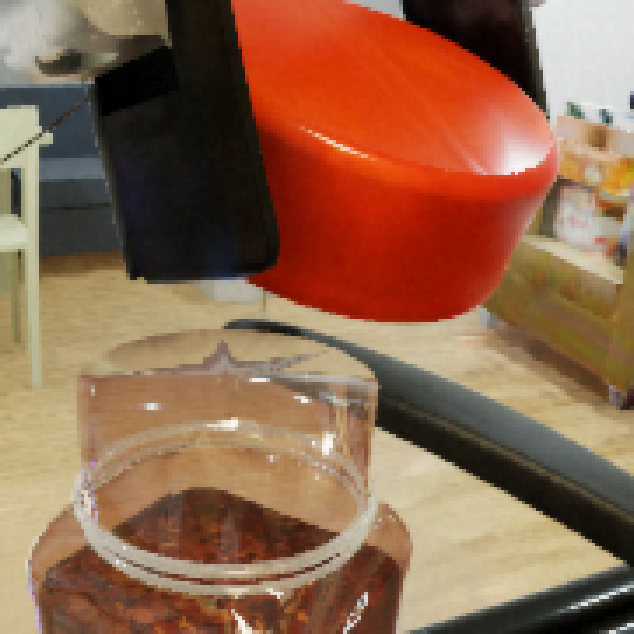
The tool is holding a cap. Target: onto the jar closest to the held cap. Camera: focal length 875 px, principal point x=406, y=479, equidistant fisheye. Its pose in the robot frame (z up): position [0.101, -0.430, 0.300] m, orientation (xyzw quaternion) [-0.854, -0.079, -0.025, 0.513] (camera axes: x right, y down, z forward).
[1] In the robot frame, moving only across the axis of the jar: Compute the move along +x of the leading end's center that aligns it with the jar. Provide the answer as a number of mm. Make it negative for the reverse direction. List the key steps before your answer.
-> Move right ≈ -13.3 mm, along [0.97, 0.23, 0.00]
Move farther from the camera ≈ 7.0 mm, along [-0.23, 0.97, 0.00]
x: -13.3 × 0.97 + 7.0 × -0.23 = -14.5 mm
Answer: -14.5
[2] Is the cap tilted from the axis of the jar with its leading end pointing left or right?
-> left
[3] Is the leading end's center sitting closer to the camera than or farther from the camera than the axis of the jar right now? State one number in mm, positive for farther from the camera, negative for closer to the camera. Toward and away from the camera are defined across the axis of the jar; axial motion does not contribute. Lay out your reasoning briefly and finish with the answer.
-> Leading end at x=328, y=196, jar at x=228, y=376
Gap along the axis ≈ 32.4 mm
Pushed straight on, it lands at x=309, y=398
Its miss has a component of 17.0 px closer to the camera
Scale that way ≈ 2.42 px/mm
Offset = 17.0 / 2.42 = 7.0 mm
Answer: -7.0
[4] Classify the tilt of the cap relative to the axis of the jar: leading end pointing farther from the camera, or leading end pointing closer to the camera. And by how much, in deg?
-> 20 deg farther
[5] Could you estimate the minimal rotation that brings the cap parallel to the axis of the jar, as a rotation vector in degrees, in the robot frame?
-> [-16, -18, 0]
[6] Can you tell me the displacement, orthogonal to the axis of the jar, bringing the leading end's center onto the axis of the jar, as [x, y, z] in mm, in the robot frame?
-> [-14.6, 3.8, 0.0]
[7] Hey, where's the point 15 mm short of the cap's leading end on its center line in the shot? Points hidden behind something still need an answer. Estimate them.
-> x=364, y=109
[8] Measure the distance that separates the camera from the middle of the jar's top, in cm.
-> 14.6 cm
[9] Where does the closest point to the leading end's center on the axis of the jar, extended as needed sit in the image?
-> x=239, y=182
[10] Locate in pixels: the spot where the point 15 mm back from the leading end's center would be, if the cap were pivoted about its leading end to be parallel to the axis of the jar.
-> x=338, y=95
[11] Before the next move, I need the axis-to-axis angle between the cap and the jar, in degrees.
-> 24
